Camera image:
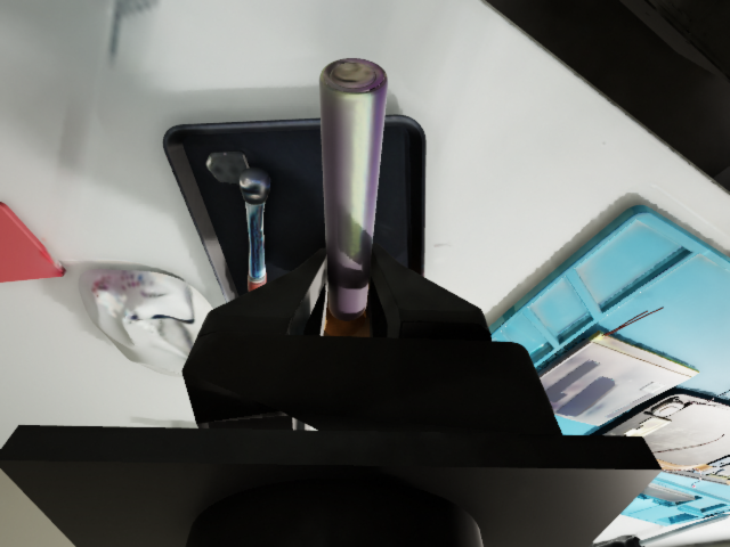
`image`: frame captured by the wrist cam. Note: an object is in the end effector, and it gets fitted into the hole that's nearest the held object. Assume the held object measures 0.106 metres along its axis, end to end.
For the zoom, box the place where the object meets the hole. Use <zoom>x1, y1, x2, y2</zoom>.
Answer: <zoom>270, 220, 430, 380</zoom>
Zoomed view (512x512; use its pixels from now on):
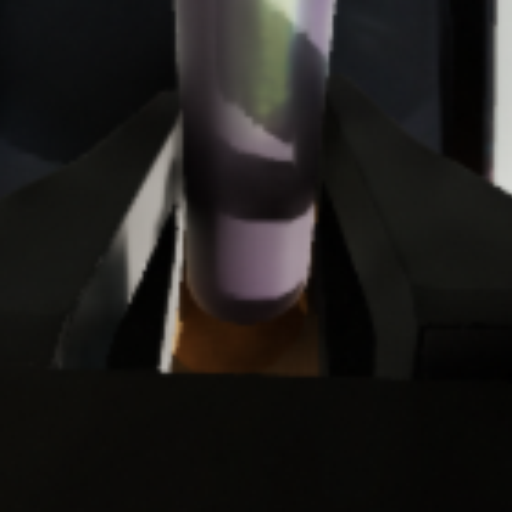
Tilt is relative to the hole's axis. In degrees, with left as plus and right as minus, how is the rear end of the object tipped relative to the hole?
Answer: -7°
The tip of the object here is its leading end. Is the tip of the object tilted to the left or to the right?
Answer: The tip is tilted to the left.
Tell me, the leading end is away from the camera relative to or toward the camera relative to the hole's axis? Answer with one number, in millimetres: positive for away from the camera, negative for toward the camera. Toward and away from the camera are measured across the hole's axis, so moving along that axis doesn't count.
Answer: 3
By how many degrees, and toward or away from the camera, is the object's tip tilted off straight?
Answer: 2 degrees, toward the camera.
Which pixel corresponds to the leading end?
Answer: [245, 272]
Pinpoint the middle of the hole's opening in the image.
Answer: [232, 309]
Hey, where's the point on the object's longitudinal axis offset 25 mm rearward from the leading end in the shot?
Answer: [248, 167]
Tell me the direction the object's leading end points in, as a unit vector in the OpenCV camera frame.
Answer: [-0.05, 0.59, 0.81]
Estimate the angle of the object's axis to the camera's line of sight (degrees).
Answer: 32
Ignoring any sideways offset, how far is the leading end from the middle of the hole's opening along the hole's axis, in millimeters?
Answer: 5 mm
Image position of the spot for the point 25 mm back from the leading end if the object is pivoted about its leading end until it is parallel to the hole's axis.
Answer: [224, 176]
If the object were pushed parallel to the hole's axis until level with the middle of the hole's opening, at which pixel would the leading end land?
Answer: [248, 287]
